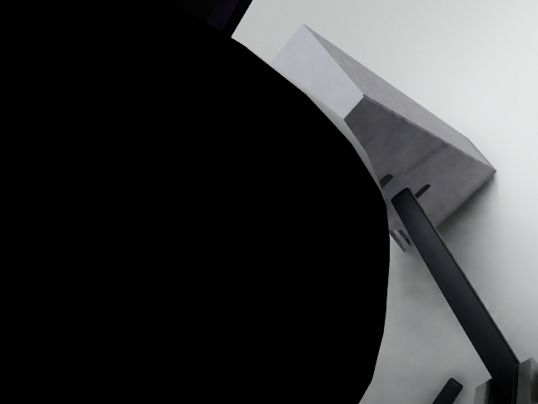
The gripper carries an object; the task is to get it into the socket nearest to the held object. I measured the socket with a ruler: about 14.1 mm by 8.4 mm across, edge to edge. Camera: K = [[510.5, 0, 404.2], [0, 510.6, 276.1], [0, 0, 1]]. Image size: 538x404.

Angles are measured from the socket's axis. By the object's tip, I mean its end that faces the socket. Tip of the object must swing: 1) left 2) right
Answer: 1

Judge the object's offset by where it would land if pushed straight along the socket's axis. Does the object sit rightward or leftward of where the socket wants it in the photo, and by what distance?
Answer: Rightward, 5.1 mm

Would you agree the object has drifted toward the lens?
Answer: No

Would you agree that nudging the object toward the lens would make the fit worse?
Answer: No
